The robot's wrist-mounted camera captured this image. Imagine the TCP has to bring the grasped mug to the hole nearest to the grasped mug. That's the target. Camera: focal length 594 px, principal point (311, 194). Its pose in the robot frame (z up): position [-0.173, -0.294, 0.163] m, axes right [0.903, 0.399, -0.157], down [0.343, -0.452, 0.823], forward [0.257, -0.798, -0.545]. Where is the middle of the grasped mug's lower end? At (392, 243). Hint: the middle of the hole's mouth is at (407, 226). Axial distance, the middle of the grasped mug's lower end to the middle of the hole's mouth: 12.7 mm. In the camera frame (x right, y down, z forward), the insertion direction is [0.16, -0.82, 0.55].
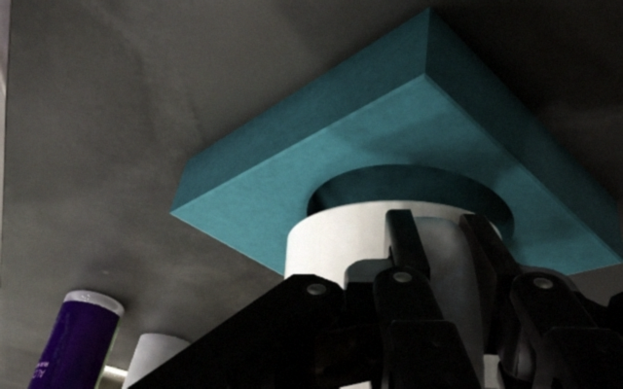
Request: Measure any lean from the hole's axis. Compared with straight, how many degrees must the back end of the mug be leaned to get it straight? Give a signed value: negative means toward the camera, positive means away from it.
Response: -9°
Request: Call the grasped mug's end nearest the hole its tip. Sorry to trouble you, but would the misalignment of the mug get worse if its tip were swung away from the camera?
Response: No
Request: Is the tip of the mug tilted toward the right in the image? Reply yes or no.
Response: no
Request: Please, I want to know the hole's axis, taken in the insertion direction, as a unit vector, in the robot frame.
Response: [0.00, 0.00, -1.00]
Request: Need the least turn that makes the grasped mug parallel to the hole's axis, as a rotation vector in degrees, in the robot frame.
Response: [-5, -9, 0]
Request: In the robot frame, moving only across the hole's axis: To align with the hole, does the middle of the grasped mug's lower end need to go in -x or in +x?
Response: +x
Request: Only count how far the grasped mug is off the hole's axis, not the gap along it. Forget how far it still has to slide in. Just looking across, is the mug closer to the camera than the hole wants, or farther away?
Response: closer
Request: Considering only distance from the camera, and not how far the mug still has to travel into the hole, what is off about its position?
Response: It is too close to the camera
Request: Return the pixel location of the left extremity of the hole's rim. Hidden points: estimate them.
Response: (306, 216)
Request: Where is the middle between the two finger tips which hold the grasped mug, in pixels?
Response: (431, 241)
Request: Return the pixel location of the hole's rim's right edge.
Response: (512, 236)
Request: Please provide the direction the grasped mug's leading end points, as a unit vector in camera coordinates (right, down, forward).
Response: [0.04, -0.90, 0.43]
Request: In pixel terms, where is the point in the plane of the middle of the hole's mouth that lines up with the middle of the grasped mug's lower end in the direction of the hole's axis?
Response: (394, 216)
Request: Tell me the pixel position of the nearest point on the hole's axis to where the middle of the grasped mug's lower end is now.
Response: (405, 252)
